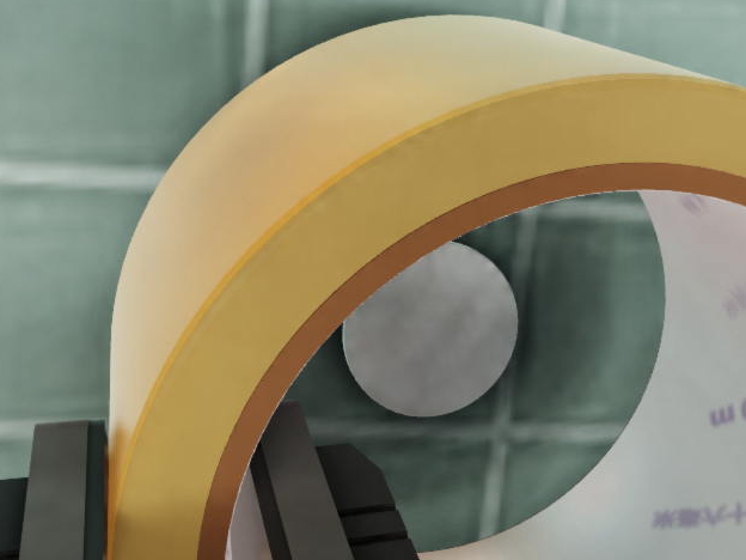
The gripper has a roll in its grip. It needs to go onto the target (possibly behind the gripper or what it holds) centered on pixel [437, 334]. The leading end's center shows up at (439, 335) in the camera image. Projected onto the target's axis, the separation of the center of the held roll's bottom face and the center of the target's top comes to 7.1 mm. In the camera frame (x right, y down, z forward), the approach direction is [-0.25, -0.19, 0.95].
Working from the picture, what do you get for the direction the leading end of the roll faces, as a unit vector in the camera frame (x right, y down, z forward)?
[-0.24, -0.28, 0.93]
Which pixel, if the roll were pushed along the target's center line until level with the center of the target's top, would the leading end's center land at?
(425, 322)
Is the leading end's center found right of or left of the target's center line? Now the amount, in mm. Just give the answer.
left, 2.0 mm
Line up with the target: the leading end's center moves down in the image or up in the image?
down
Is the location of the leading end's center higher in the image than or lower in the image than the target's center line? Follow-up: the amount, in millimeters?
higher, 2.2 mm
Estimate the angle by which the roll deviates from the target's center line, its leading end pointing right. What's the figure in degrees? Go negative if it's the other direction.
0.8
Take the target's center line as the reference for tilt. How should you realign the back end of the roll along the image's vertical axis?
Tilt it up
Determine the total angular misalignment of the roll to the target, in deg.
5.3°
